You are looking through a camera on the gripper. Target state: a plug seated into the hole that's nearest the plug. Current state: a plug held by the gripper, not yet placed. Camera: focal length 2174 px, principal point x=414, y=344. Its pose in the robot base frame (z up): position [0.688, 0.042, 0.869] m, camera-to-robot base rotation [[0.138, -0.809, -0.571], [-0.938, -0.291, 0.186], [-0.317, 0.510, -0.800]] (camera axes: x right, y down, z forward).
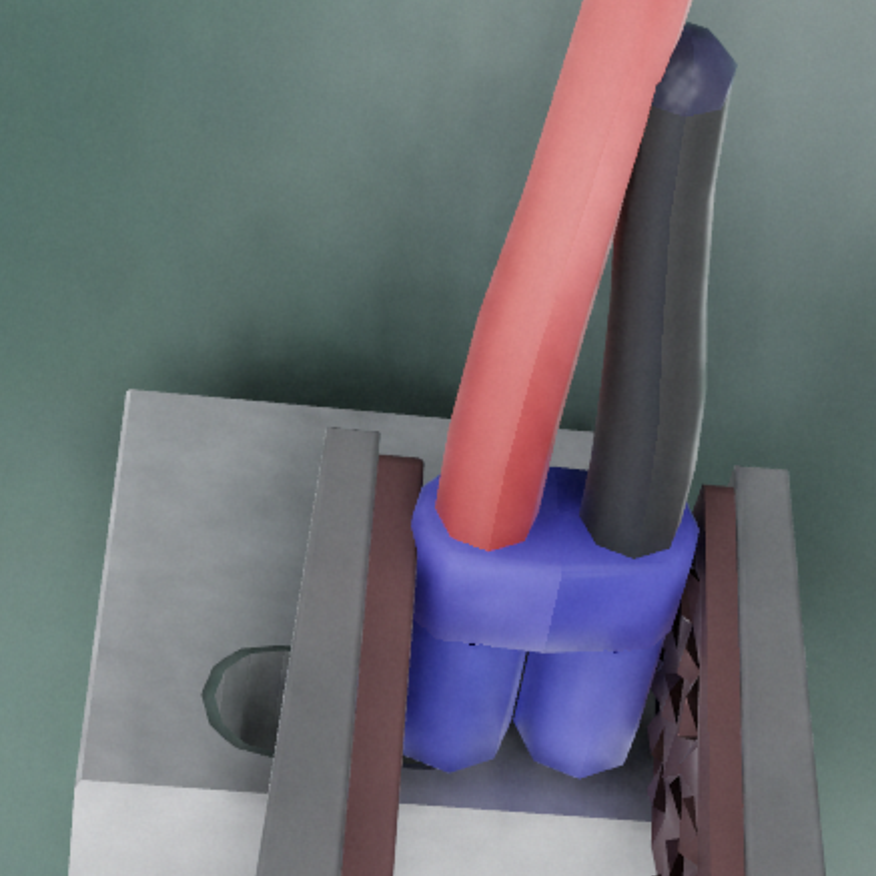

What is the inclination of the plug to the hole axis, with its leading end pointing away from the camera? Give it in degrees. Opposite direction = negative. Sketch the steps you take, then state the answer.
If it were straight, the plug would be seen about 46° from end-on
It's seen about 34° from end-on
Its tail end leans 46 - 34 = 12° toward the camera, so its leading end points away from the camera
So: 12
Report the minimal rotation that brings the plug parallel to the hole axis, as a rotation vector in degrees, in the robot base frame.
[0, 12, 1]
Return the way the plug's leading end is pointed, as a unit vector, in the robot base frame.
[-0.98, 0.02, -0.21]
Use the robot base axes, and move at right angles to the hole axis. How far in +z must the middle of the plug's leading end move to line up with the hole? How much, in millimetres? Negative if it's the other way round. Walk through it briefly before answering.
Move right ≈ -11.5 mm, along [0.00, -0.98, -0.18]
Move away from the camera ≈ 0.5 mm, along [0.00, 0.18, -0.98]
z: -11.5 × -0.18 + 0.5 × -0.98 = 1.6 mm
So: 1.6
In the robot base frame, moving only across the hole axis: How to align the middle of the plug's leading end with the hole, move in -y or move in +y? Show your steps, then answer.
Move right ≈ -11.5 mm, along [0.00, -0.98, -0.18]
Move away from the camera ≈ 0.5 mm, along [0.00, 0.18, -0.98]
y: -11.5 × -0.98 + 0.5 × 0.18 = 11.4 mm
So: +y
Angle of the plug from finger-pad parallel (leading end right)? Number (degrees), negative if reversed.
-1
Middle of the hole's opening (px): x=351, y=705
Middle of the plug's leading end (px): x=510, y=727
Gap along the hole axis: 1.6 mm
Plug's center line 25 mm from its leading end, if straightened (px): x=573, y=453
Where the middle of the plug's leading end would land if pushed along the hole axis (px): x=507, y=742
